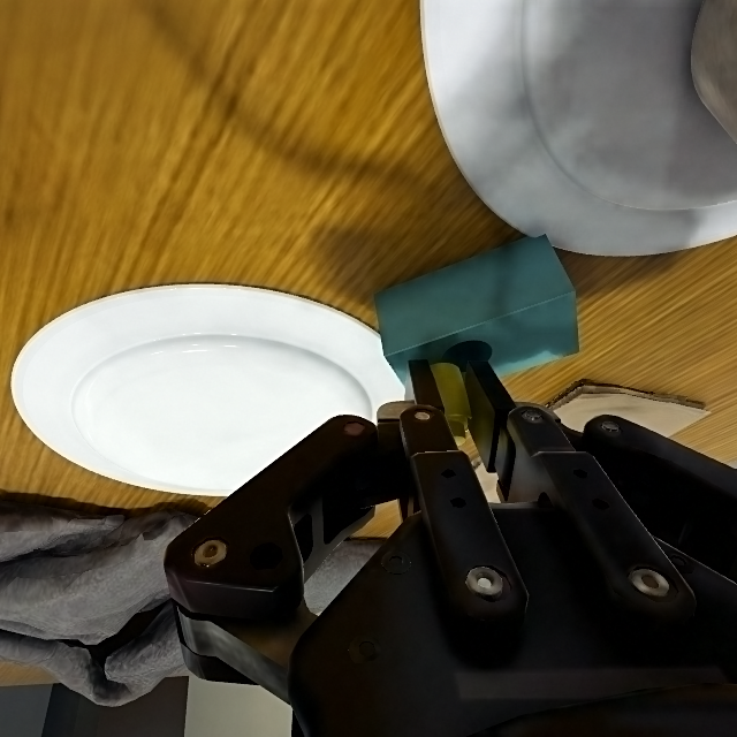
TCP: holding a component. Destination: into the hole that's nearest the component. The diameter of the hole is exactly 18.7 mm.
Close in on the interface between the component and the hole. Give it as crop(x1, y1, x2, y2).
crop(350, 290, 550, 490)
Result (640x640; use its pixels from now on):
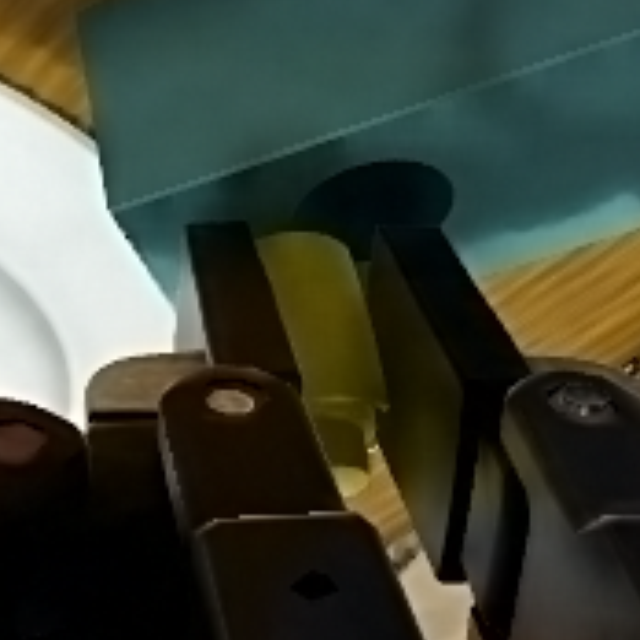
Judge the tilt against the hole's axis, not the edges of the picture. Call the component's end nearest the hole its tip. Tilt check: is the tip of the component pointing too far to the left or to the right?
right
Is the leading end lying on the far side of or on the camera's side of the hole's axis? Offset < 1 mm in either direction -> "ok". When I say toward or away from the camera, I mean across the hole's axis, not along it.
Far side
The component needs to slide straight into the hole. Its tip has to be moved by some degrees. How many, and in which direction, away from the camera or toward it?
4 degrees, away from the camera.
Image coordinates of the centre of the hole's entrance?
(372, 213)
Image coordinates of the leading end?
(283, 267)
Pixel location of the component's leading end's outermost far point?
(294, 298)
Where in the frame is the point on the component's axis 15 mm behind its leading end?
(305, 383)
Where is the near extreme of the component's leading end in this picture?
(272, 233)
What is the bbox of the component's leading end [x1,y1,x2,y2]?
[216, 230, 350, 301]
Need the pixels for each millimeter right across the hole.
9.0
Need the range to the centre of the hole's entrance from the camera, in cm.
17.8 cm
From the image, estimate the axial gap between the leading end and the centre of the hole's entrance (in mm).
2.8 mm
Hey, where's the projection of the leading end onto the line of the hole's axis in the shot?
(378, 233)
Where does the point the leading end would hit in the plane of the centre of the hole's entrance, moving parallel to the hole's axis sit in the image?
(278, 247)
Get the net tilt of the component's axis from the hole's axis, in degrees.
5°
